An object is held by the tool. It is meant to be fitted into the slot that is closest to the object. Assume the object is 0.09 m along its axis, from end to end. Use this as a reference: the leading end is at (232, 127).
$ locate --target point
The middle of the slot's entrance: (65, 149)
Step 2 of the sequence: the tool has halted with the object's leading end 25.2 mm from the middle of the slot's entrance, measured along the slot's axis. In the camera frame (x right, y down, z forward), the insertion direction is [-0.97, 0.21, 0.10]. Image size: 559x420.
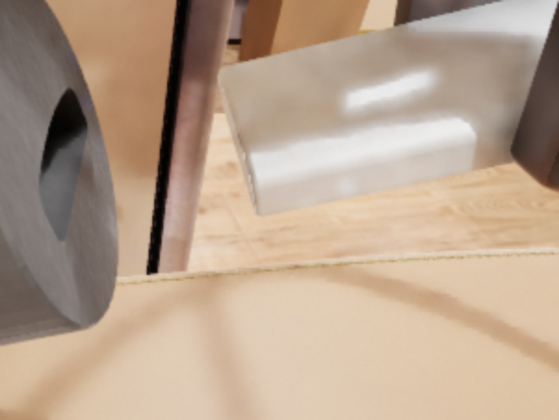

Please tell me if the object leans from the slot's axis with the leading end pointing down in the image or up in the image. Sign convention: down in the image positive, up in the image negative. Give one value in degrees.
0
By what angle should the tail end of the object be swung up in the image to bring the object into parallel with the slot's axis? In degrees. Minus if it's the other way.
0
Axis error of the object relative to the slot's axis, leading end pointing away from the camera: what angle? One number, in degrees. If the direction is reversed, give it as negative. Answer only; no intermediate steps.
-2
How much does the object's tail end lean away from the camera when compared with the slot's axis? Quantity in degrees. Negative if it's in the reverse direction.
+2
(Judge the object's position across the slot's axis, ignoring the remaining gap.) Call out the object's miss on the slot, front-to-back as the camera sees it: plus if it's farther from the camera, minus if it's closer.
-1.5 mm
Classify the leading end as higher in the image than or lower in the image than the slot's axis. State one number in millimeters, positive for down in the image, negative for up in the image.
+2.3
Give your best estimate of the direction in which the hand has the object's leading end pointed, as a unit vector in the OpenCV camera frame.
[-0.97, 0.22, 0.06]
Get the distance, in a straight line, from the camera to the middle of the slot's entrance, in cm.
8.0 cm
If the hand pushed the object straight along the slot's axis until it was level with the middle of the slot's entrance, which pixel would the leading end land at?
(66, 165)
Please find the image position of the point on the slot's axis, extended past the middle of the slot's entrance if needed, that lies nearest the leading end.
(228, 112)
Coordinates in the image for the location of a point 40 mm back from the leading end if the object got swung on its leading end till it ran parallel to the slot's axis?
(520, 62)
